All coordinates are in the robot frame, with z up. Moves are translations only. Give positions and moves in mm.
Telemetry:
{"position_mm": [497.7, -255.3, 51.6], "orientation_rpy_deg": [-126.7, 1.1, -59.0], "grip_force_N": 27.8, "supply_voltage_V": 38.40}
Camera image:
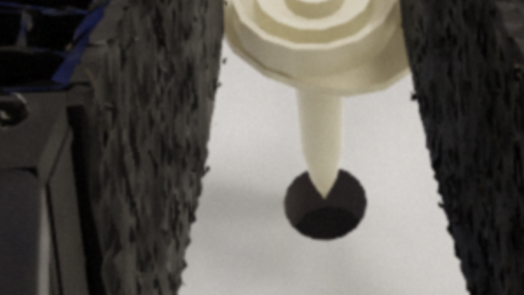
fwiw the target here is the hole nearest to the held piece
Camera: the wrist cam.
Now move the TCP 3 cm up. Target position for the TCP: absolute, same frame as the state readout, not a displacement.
[497.7, -255.3, 81.6]
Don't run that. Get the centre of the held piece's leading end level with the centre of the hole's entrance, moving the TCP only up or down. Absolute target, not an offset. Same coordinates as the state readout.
[497.7, -255.3, 50.8]
